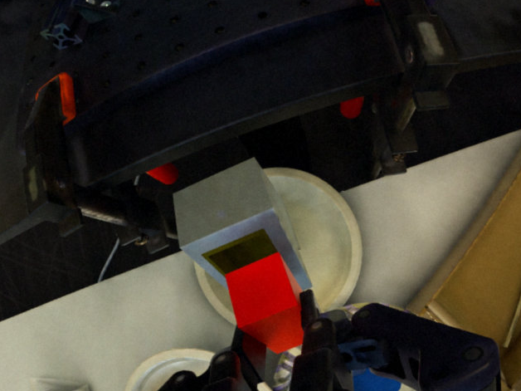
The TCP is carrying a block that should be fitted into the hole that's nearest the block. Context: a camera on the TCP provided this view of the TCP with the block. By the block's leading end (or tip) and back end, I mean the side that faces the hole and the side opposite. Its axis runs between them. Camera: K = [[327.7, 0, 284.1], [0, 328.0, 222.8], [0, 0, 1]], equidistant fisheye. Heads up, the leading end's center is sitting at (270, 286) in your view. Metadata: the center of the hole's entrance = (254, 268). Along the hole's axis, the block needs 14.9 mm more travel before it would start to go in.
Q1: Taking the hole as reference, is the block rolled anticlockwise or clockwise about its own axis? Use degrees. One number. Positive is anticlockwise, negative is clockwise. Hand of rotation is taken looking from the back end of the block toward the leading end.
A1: 1
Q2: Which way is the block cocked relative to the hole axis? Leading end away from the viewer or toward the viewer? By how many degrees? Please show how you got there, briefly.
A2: Leading end at (270, 286)
20 mm back along its center line: (280, 318)
If it were straight, that would be at (280, 319)
The difference has a component of 0.7 px toward the viewer
At about 0.6 px/mm, that's 0.7 / 0.6 = 1.2 mm
Its back end leans asin(1.2 / 20) = 3° that way, so its leading end points away from the viewer
So: away, 3°
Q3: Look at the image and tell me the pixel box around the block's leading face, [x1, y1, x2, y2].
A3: [224, 251, 305, 312]
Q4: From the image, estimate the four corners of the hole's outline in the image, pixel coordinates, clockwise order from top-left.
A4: (207, 256), (262, 233), (290, 278), (248, 294)
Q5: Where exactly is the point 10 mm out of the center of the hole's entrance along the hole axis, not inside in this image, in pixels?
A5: (258, 283)
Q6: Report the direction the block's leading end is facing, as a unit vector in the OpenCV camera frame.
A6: [-0.30, -0.74, 0.61]
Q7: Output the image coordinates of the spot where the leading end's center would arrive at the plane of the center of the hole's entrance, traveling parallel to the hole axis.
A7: (262, 264)
